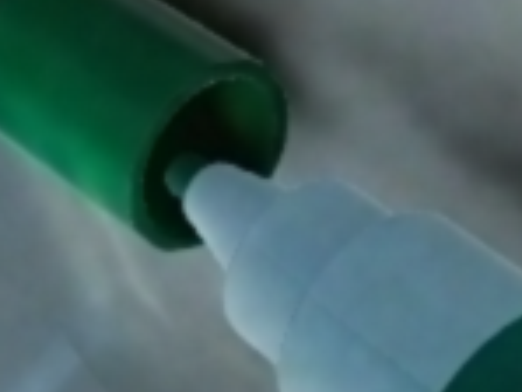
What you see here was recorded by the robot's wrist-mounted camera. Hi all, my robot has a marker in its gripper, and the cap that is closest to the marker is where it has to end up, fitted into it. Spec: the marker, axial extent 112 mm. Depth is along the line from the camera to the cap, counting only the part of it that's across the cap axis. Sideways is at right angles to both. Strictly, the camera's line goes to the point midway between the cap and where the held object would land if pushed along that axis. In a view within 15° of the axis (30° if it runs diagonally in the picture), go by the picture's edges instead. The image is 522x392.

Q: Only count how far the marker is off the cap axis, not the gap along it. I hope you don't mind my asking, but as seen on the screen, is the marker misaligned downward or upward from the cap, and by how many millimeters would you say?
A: Downward, 2.1 mm

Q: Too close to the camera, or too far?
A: Too close.

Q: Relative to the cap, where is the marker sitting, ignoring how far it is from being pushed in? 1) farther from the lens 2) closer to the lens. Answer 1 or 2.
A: 2

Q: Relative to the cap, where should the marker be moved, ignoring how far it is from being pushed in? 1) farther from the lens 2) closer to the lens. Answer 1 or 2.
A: 1

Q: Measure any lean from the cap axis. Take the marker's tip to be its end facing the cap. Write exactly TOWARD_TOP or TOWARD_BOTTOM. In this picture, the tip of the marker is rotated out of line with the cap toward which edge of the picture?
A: TOWARD_TOP
